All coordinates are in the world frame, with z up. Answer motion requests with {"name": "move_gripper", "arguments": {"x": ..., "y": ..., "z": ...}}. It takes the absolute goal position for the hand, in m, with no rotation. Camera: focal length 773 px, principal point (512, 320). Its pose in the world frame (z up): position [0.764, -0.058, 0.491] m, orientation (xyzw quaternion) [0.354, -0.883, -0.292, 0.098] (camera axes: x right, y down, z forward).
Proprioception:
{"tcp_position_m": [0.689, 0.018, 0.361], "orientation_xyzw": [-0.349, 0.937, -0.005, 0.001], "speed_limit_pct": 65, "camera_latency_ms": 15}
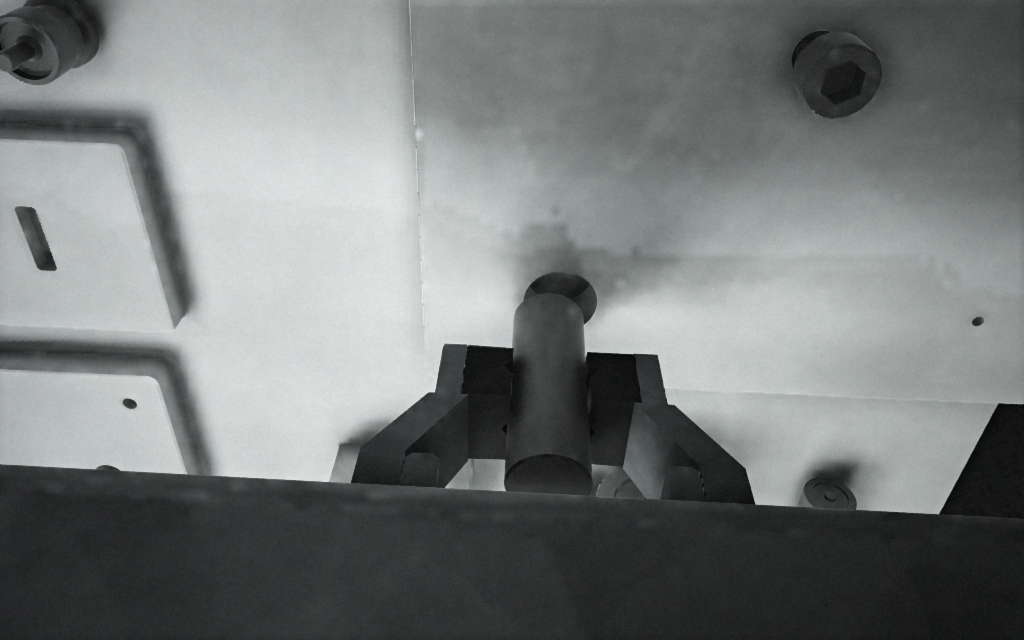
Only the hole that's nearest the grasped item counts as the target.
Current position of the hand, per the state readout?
[0.689, 0.018, 0.361]
